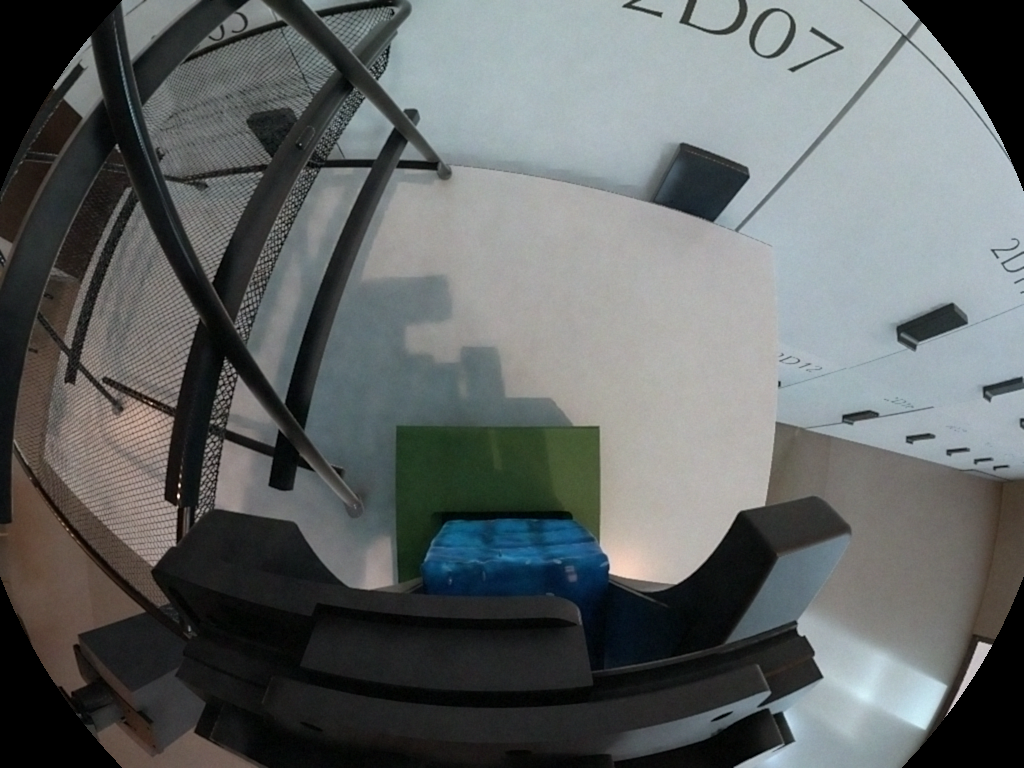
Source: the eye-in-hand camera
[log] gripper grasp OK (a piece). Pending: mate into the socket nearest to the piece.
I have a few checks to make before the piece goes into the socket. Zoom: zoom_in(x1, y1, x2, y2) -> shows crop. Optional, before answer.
zoom_in(350, 440, 640, 730)
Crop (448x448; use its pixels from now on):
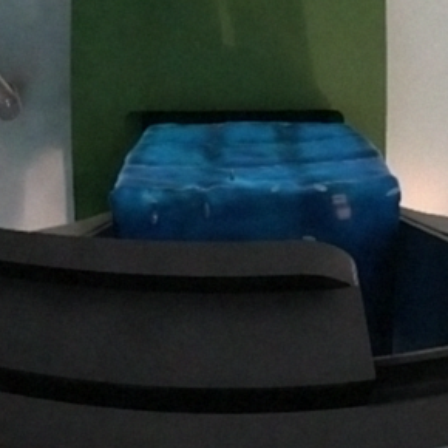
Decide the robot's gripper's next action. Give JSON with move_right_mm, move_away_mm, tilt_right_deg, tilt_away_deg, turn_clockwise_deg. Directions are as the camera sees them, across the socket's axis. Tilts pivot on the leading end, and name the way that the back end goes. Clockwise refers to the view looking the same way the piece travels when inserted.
{"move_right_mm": -5.1, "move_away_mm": 0.1, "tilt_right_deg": 0, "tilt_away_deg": -2, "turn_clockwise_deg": 1}
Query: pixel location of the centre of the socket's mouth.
x=234, y=209
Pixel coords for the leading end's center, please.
x=250, y=212
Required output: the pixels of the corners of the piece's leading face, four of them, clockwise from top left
x=147, y=121, x=351, y=117, x=348, y=289, x=156, y=293
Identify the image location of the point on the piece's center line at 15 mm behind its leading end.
x=251, y=231
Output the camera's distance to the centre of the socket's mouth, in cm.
18.7 cm
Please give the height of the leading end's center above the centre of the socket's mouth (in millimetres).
3
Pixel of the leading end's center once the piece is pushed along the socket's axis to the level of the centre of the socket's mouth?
x=250, y=209
